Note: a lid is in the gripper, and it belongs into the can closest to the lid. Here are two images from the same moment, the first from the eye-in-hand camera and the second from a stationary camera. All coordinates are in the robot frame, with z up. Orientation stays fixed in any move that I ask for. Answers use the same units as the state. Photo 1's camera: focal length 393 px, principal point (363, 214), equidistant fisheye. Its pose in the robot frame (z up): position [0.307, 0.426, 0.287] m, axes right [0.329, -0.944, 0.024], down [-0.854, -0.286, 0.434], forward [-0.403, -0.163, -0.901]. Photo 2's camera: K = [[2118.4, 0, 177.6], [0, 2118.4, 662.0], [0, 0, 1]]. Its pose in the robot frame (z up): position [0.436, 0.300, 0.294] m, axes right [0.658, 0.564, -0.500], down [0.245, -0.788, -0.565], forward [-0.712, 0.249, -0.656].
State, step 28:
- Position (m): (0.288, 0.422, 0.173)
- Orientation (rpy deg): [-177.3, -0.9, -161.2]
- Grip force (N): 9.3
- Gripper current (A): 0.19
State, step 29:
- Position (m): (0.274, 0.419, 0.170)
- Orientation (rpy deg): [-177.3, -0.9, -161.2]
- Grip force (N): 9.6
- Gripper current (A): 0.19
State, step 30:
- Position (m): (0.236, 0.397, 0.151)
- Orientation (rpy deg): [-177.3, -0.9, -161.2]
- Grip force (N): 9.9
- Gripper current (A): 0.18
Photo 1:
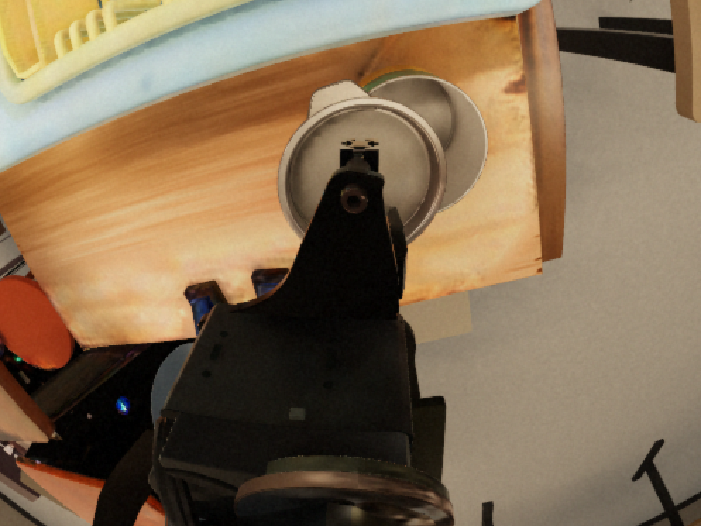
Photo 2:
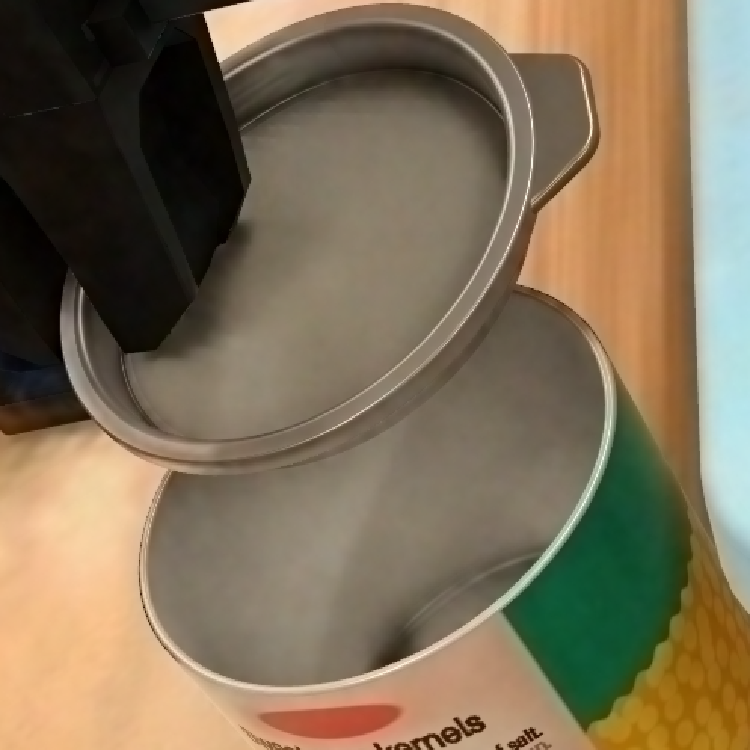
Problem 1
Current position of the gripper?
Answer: (0.236, 0.397, 0.151)
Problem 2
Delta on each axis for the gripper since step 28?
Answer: (-0.052, -0.025, -0.022)
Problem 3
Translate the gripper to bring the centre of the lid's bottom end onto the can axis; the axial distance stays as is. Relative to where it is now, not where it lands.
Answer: (0.014, -0.019, 0.000)
